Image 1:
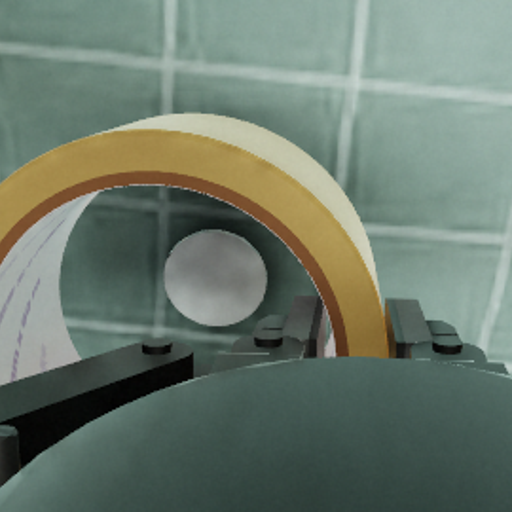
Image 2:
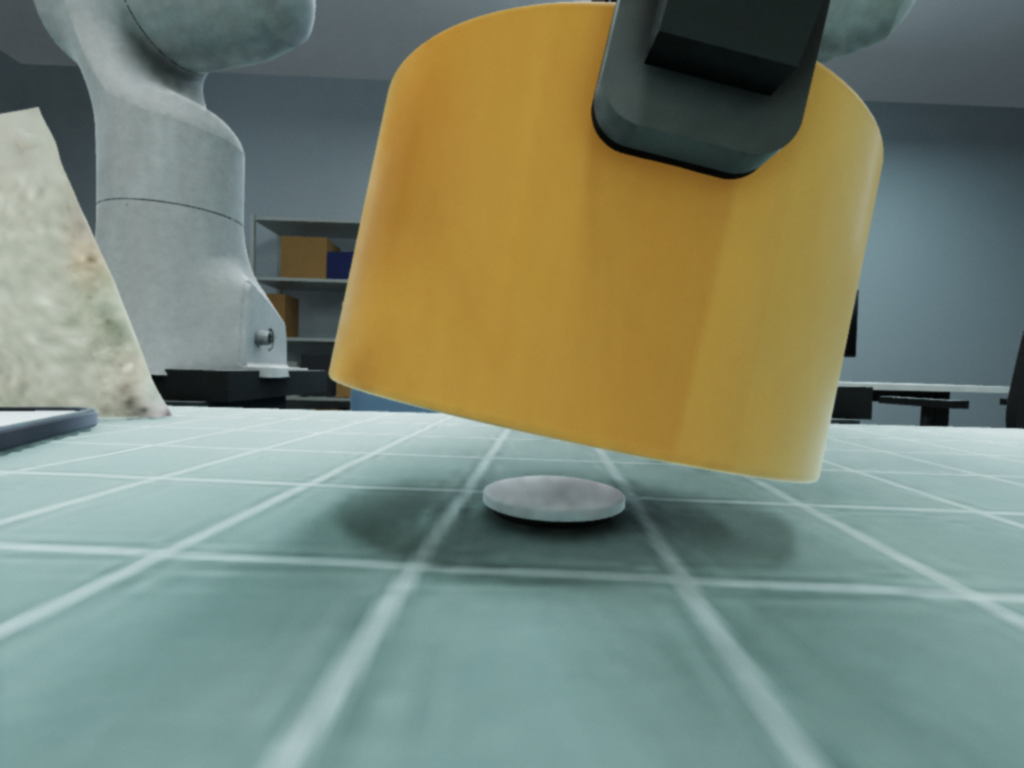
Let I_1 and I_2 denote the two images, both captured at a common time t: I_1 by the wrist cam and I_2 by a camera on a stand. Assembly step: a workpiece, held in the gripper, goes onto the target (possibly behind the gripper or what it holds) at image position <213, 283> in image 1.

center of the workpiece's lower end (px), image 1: [196, 296]
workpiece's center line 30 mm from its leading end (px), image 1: [175, 329]
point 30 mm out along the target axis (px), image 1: [201, 334]
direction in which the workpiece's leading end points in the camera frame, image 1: [0.09, -0.27, 0.96]
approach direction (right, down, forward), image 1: [0.06, -0.44, 0.90]
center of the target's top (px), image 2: [553, 481]
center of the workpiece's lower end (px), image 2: [560, 423]
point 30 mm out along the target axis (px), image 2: [557, 334]
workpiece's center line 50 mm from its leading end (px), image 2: [608, 192]
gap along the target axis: 11.5 mm
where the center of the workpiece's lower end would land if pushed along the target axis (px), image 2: [559, 478]
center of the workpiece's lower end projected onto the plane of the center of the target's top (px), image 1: [201, 278]
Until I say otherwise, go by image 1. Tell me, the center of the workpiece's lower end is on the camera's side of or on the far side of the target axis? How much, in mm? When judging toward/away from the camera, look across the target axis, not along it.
camera's side, 0.6 mm
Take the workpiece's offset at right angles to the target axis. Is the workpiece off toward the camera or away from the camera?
toward the camera
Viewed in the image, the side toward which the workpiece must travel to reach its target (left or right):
Right
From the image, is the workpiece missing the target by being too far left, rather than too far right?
Yes
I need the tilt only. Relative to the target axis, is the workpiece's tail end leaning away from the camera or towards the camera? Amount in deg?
towards, 10°
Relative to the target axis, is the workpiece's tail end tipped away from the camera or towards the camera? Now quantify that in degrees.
towards, 10°
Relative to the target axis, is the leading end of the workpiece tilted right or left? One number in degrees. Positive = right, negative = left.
+4
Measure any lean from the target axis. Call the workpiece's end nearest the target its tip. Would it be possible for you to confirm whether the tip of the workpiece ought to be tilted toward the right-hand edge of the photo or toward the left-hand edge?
It ought to be tilted toward the left-hand edge.
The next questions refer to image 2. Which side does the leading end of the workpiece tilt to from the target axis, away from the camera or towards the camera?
towards
